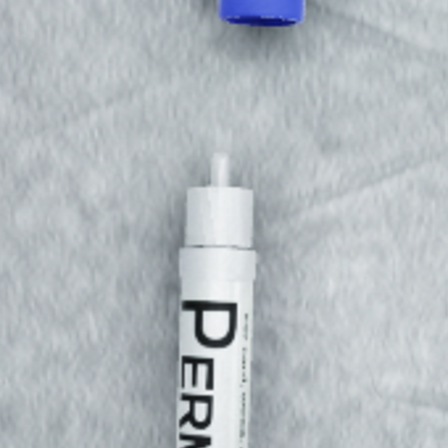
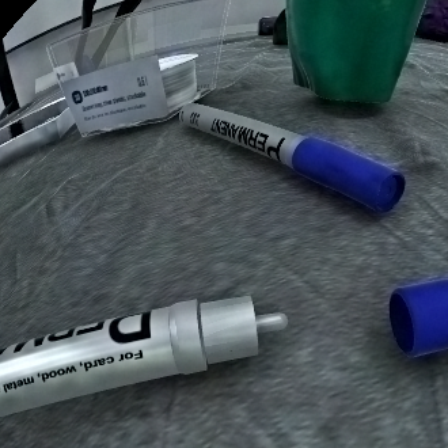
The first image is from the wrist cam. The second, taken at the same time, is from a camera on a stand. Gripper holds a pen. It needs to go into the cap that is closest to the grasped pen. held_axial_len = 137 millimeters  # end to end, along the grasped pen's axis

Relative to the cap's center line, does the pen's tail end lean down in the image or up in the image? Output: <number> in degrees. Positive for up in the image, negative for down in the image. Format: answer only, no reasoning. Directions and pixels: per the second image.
+5
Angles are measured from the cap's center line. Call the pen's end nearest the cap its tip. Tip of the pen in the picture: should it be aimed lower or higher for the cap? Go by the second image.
higher
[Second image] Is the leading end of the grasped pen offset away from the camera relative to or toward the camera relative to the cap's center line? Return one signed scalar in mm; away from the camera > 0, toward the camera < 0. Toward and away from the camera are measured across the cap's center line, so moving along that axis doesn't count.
+2.3
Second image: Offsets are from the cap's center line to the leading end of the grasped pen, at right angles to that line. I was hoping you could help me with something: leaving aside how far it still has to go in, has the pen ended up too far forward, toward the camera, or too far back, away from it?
back
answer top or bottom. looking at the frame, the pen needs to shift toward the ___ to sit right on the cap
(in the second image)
bottom
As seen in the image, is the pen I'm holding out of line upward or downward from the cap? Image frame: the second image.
upward
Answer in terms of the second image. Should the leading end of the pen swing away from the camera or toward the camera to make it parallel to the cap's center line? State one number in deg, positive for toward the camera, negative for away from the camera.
+7
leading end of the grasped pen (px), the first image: [221, 150]
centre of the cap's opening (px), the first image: [260, 21]
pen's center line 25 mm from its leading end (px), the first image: [217, 279]
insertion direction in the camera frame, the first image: [0.05, -0.98, -0.19]
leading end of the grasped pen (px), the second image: [287, 320]
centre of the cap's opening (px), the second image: [401, 323]
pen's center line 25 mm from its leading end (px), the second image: [176, 339]
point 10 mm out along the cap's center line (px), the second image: [360, 333]
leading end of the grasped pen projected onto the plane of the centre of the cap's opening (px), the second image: [392, 296]
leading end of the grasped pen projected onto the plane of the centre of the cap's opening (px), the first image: [227, 17]
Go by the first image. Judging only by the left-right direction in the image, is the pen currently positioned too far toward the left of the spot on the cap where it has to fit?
Yes
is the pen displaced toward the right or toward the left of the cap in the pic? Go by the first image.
toward the left
